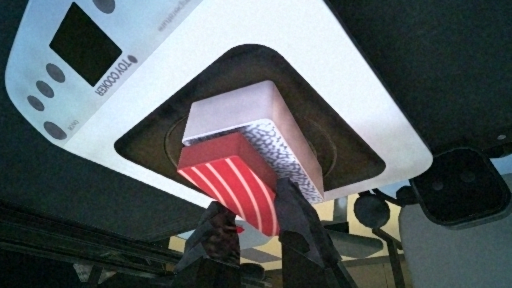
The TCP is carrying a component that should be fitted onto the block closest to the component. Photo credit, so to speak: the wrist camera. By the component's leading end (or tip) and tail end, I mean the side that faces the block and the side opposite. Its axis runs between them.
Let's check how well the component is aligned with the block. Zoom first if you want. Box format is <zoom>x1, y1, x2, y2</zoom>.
<zoom>110, 30, 360, 280</zoom>
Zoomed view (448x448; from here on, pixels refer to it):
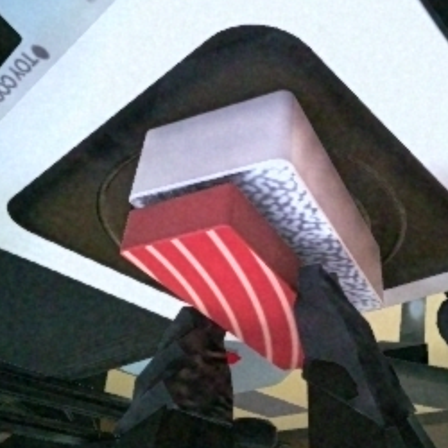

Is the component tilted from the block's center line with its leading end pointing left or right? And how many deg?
0.5° left

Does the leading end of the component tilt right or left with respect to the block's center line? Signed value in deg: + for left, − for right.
0.5

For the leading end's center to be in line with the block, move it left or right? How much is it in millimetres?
2 mm right

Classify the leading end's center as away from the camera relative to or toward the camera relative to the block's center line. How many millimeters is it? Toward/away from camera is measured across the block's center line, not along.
2 mm away

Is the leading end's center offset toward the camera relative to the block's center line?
no

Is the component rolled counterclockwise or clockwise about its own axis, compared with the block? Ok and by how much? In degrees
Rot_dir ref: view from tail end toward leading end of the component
1.3° counterclockwise
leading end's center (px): (264, 278)
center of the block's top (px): (274, 263)
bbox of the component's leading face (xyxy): [127, 179, 360, 337]
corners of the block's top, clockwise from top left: (121, 199), (286, 155), (387, 310), (268, 325)
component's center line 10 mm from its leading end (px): (262, 316)
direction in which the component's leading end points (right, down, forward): [0.05, -0.81, 0.59]
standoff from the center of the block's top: 3 mm
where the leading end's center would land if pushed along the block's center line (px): (265, 267)
